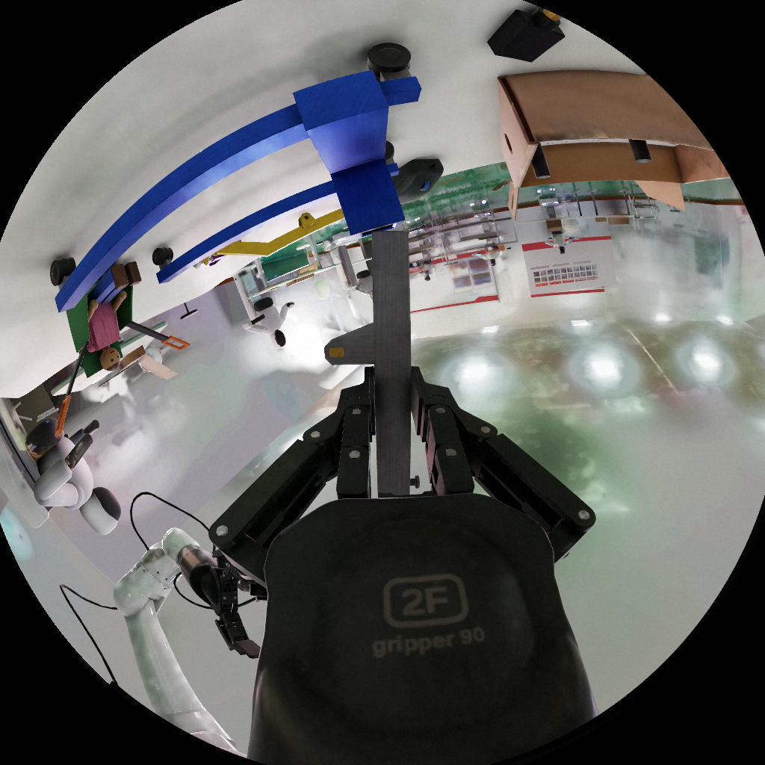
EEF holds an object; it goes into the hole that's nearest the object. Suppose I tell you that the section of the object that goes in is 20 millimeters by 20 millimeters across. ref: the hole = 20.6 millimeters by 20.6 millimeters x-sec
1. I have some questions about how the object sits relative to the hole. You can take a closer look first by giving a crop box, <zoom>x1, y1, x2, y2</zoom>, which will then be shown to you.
<zoom>280, 180, 440, 340</zoom>
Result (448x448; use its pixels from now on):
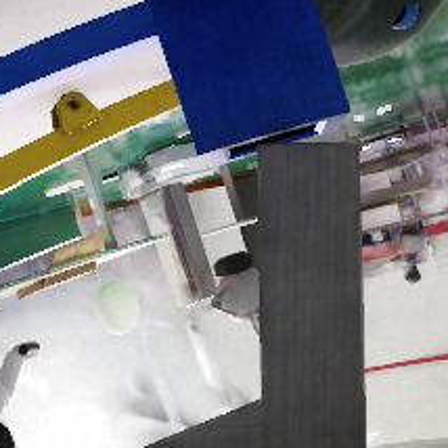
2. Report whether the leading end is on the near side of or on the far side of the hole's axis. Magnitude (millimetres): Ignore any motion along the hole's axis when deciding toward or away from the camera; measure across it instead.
Can't tell exactly from this view: somewhere between 15.0 mm to the near side and 3.0 mm to the far side. I'd look again from closer, or from another side.
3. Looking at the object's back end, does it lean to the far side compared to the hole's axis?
No
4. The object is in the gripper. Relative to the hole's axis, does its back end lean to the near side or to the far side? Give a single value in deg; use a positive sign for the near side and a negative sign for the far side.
15.5
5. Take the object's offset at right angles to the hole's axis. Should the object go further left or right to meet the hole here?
left
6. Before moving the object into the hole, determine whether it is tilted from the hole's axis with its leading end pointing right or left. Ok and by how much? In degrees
Right, 14.7 degrees
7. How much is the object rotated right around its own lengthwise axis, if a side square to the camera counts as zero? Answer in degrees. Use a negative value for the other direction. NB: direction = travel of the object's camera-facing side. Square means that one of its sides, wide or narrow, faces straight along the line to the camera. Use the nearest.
2.7
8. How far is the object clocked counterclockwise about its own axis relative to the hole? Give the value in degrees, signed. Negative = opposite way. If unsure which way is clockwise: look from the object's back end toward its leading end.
-1.9
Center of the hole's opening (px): (274, 141)
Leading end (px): (306, 157)
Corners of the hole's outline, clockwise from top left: (224, 150), (324, 121), (317, 133), (229, 159)
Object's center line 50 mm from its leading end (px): (311, 392)
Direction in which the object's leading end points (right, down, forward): [-0.02, -0.98, -0.18]
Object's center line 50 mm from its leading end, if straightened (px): (371, 378)
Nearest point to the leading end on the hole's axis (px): (282, 167)
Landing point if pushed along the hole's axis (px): (297, 129)
